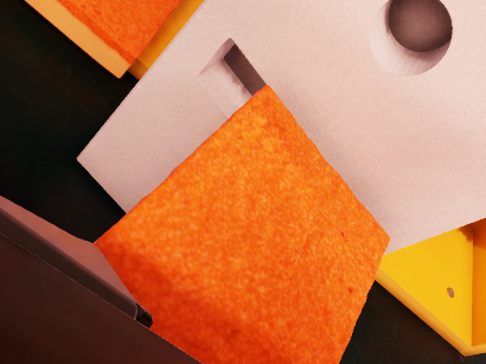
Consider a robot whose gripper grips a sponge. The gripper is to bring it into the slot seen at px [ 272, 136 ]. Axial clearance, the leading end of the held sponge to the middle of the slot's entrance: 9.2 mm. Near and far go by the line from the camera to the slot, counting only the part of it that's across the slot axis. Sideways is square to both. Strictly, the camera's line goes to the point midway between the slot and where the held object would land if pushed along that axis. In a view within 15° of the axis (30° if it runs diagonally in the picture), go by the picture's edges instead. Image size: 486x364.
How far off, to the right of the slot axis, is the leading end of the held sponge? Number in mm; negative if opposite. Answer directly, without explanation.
20.8
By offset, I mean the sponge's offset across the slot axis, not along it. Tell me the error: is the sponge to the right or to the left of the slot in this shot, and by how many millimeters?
To the right, 20.8 millimeters
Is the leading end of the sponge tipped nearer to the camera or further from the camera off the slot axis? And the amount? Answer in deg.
1° further
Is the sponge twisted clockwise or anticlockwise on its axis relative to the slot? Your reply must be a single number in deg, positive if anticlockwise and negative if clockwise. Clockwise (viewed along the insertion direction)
1
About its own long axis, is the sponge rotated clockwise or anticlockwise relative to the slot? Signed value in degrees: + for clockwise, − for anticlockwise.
-1
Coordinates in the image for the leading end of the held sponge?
x=312, y=178
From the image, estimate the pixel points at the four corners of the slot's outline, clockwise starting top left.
x=230, y=36, x=351, y=196, x=308, y=218, x=193, y=75
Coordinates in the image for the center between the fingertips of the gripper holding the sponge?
x=188, y=340
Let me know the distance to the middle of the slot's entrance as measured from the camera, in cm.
18.4 cm
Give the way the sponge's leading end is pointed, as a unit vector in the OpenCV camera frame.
[0.46, -0.62, 0.64]
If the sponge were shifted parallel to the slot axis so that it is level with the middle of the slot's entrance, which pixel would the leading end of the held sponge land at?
x=321, y=165
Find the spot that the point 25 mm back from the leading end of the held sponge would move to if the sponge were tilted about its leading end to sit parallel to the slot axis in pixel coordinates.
x=284, y=218
